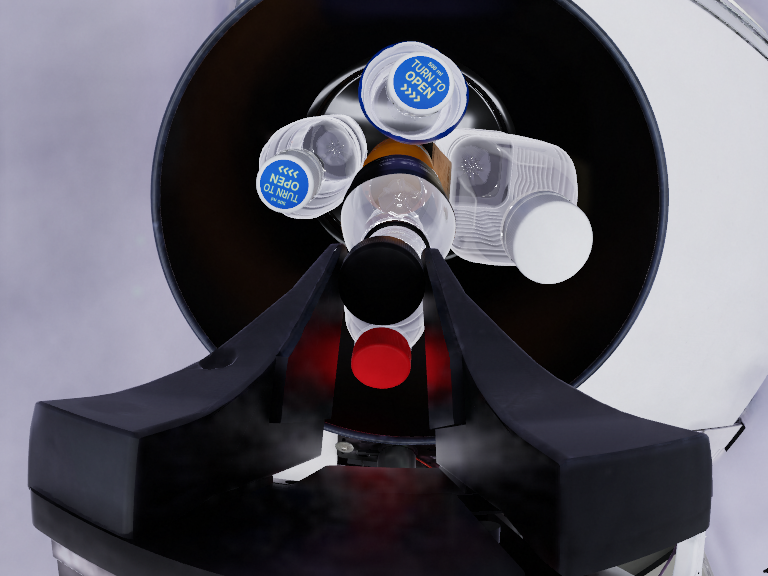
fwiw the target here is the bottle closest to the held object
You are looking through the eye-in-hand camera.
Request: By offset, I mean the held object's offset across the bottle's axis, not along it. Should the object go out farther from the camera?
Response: Yes

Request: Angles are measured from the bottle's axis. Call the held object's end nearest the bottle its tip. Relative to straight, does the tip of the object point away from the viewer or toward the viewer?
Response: away

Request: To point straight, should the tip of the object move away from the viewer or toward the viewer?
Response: toward
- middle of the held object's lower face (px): [382, 276]
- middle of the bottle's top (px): [394, 266]
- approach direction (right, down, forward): [0.06, -0.46, 0.89]
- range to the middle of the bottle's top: 14.5 cm
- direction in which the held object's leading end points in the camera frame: [0.04, -0.33, 0.94]
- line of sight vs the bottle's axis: 24°
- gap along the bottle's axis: 15.2 mm
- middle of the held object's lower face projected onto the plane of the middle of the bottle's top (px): [385, 259]
